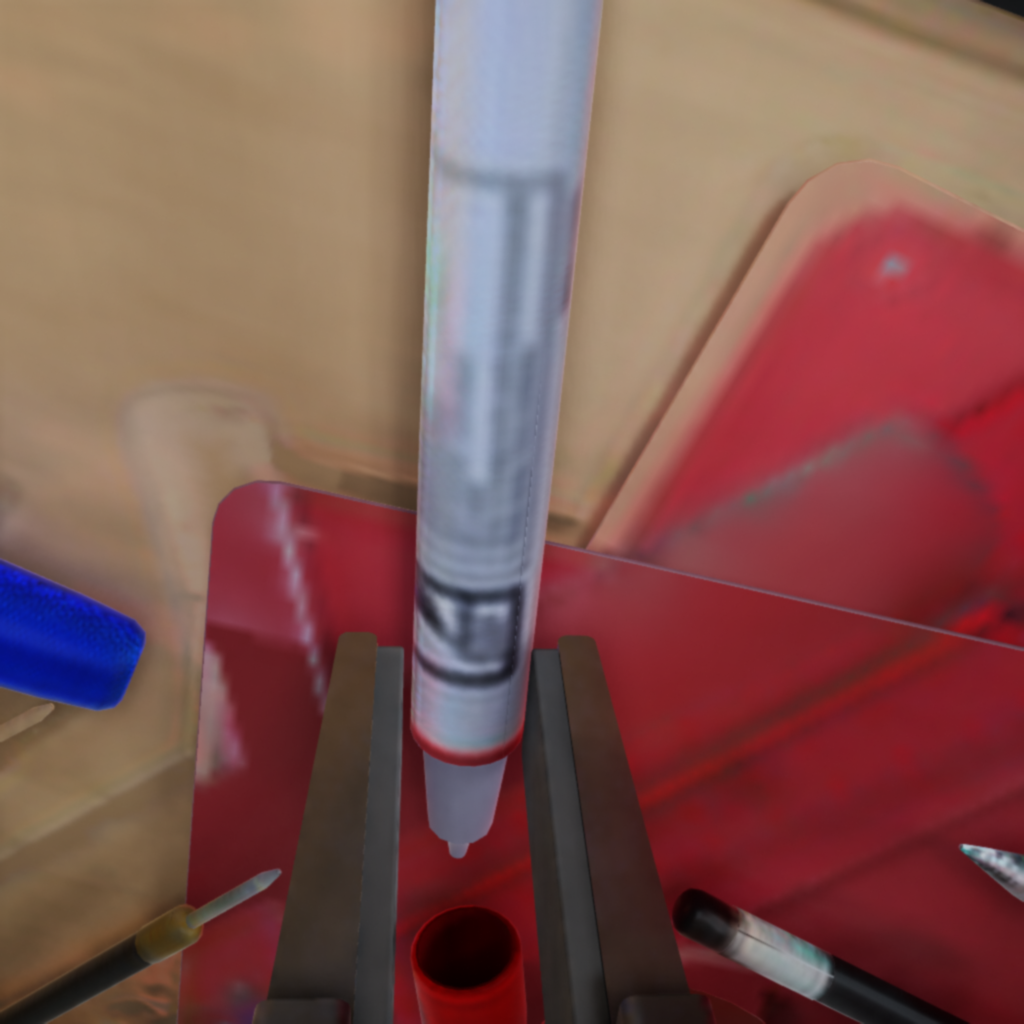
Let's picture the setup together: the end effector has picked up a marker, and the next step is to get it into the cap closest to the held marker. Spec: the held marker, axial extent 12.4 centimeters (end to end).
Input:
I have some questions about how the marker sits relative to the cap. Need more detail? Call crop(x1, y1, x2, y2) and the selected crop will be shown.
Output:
crop(240, 604, 660, 1024)
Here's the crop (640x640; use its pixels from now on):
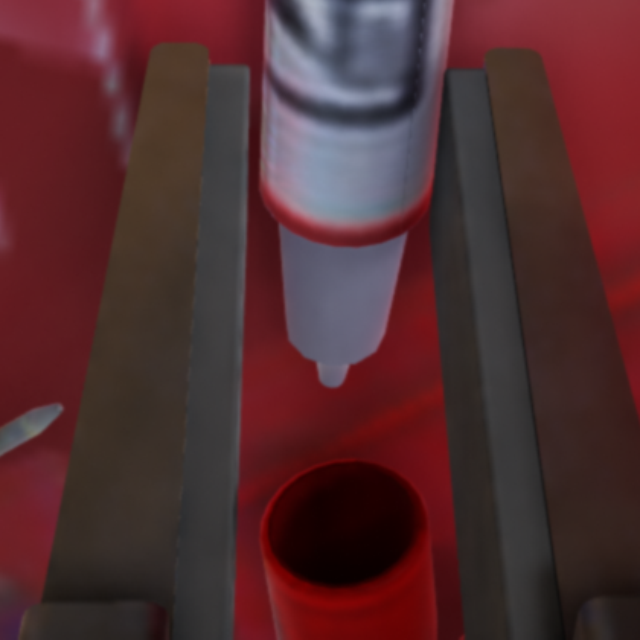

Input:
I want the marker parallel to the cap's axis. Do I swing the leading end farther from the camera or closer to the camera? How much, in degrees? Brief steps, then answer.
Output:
Leading end at (331, 377)
30 mm back along its center line: (353, 134)
If it were straight, that would be at (302, 115)
The difference has a component of 21.3 px closer to the camera
At about 7.4 px/mm, that's 21.3 / 7.4 = 2.9 mm
Its rear end leans asin(2.9 / 30) = 6° that way, so its leading end points farther from the camera
Answer: 6° closer

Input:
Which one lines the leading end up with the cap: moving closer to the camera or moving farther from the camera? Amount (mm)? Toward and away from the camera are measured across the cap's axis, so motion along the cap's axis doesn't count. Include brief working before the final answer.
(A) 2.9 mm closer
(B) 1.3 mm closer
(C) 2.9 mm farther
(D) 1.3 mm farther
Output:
Leading end at (331, 377), cap at (343, 522)
Gap along the axis ≈ 15.9 mm
Pushed straight in, it lands at (345, 497)
Its miss has a component of 24.7 px farther from the camera
Scale that way ≈ 8.47 px/mm
Offset = 24.7 / 8.47 = 2.9 mm
Answer: A

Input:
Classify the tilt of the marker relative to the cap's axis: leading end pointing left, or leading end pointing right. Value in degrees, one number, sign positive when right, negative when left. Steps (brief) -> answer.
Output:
Leading end at (331, 377)
30 mm back along its center line: (353, 134)
If it were straight, that would be at (302, 115)
The difference has a component of 48.0 px right
At about 12.1 px/mm, that's 48.0 / 12.1 = 4.0 mm
Its rear end leans asin(4.0 / 30) = 8° that way, so its leading end points left
Answer: -8

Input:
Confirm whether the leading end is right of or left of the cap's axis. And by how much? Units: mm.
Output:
0.4 mm right

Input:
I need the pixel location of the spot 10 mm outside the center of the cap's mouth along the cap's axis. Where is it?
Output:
(335, 447)

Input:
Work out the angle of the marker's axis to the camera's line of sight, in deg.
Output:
40

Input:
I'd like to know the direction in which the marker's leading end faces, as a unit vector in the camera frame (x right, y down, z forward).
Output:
[-0.09, 0.83, 0.55]
